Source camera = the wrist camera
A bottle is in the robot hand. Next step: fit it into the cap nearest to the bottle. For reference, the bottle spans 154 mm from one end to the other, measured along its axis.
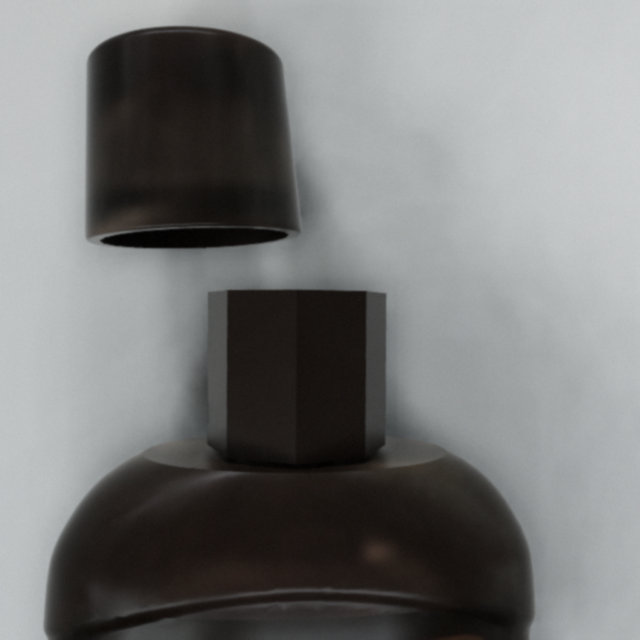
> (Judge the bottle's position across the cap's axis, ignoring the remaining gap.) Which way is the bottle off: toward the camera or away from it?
Toward the camera, 3.1 mm.
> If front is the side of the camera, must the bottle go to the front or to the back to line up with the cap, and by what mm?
To the back, 3.1 mm.
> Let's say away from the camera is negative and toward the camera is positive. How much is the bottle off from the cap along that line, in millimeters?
+3.1 mm
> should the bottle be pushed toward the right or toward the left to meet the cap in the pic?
toward the left
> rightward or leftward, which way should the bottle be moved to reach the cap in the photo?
leftward
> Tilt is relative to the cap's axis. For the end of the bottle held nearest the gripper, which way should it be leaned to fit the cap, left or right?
right
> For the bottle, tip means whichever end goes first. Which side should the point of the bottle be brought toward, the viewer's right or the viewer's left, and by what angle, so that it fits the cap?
The viewer's left, 3.3°
